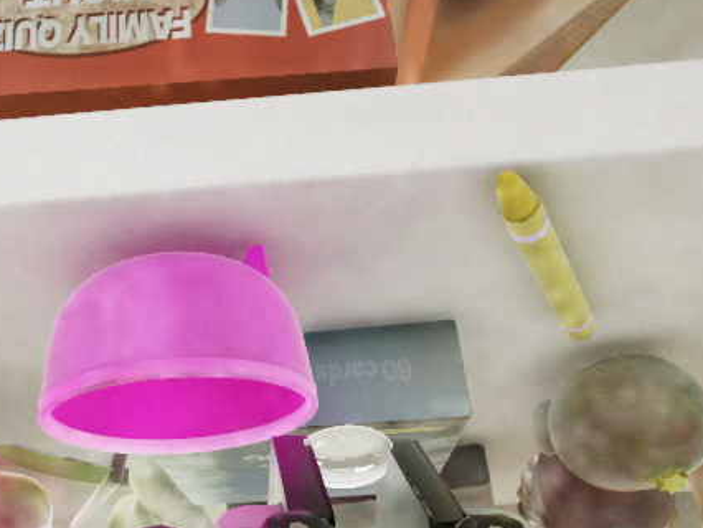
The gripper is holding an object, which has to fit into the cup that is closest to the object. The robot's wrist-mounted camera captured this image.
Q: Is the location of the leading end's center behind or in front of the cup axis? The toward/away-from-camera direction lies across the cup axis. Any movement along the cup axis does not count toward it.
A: in front
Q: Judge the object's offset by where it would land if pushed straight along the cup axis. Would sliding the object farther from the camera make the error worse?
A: No
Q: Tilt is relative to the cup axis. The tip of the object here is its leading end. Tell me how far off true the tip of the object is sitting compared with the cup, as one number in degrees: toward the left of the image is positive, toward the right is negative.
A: -2°
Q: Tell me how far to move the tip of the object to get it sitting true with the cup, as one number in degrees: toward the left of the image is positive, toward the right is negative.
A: 2°
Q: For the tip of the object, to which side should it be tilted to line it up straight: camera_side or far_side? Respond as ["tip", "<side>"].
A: ["tip", "camera_side"]
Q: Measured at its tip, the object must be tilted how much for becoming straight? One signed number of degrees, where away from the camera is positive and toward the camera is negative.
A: -13°
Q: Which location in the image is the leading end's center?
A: [343, 442]
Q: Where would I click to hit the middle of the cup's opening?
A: [180, 419]
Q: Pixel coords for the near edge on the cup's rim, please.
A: [163, 377]
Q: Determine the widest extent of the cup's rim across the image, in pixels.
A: 260
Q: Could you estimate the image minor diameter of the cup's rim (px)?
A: 73
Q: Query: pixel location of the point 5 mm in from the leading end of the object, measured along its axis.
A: [346, 465]
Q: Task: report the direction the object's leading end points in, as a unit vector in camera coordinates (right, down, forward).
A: [-0.02, -0.81, 0.59]
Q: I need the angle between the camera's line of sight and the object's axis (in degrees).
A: 63
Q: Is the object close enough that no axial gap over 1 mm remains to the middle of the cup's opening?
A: no
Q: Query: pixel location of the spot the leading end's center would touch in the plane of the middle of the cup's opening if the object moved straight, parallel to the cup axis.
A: [339, 403]
